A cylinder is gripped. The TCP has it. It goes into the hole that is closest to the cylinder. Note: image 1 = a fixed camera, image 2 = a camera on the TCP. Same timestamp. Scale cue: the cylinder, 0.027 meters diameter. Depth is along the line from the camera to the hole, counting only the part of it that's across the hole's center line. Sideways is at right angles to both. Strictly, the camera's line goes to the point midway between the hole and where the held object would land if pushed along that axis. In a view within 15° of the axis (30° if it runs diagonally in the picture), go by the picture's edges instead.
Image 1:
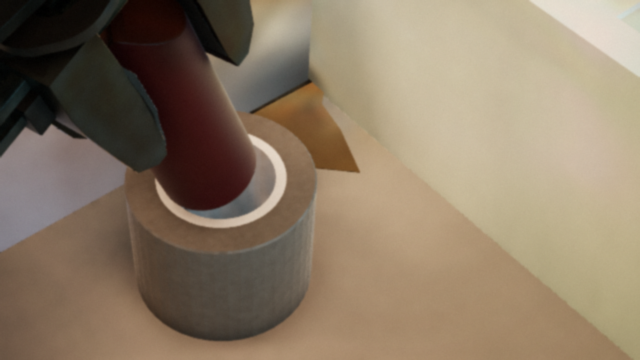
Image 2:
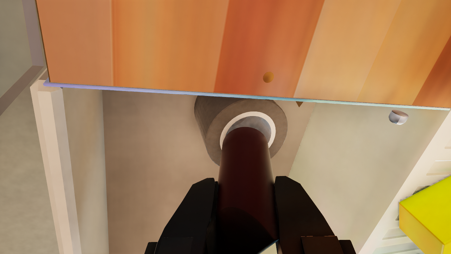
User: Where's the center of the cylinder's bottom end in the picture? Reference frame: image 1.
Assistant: (209, 167)
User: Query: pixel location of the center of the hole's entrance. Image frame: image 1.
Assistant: (221, 176)
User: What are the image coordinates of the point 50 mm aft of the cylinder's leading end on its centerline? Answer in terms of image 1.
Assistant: (145, 62)
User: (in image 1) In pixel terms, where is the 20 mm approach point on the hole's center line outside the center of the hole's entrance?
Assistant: (219, 127)
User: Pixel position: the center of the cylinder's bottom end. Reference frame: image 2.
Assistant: (245, 146)
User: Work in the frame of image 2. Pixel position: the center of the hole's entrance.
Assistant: (248, 137)
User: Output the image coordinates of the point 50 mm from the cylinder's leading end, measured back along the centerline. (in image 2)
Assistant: (246, 207)
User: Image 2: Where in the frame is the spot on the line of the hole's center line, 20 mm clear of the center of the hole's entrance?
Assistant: (260, 156)
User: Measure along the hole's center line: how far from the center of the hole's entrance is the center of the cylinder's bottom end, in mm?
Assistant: 7.9 mm
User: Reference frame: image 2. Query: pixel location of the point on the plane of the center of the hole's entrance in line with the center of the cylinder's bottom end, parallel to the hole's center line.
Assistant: (240, 139)
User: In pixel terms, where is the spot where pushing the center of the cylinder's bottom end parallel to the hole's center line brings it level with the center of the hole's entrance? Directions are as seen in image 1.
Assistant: (210, 187)
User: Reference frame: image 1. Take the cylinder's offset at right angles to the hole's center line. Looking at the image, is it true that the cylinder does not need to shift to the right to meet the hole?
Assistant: No
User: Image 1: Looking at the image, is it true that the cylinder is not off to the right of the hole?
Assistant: Yes
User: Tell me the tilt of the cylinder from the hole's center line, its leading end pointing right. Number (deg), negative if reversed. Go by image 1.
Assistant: 15.8
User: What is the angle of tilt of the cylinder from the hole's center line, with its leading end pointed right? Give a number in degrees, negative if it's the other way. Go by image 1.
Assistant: 15.8
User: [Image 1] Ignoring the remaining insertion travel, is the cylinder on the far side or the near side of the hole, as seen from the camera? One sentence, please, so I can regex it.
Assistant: It is on the near side.
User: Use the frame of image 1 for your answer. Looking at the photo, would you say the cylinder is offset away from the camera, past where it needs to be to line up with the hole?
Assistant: No
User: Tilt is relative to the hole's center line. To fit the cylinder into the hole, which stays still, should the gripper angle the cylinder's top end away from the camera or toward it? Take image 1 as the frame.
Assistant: Angle the top end 10.4 degrees away from the camera.
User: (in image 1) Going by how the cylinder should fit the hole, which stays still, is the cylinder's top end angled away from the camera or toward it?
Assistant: The top end is angled 10.4 degrees toward the camera.
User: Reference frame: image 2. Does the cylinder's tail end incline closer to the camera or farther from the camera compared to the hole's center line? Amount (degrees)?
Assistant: closer, 12.6°
